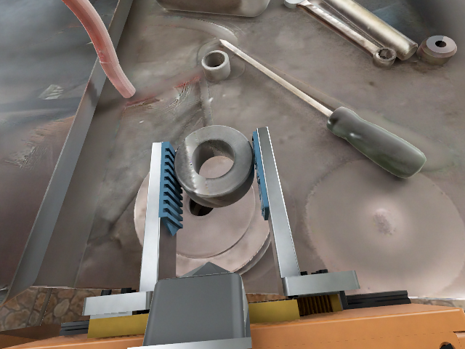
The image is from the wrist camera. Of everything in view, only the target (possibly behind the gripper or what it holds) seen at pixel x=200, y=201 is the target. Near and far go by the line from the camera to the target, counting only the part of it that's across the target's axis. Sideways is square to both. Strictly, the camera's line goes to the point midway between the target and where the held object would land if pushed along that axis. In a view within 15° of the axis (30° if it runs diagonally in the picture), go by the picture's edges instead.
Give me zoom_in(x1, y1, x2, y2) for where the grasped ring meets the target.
zoom_in(100, 50, 350, 300)
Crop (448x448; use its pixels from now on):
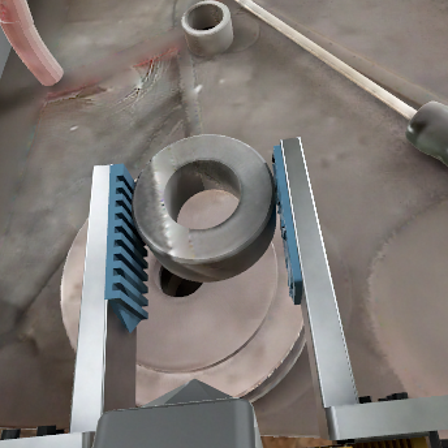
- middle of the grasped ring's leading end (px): (211, 220)
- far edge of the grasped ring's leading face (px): (182, 173)
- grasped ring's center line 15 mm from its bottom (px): (203, 198)
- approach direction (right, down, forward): [0.13, 0.42, 0.90]
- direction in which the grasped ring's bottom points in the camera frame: [0.11, 0.43, 0.90]
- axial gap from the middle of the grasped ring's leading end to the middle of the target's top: 42.0 mm
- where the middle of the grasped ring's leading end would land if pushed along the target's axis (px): (229, 263)
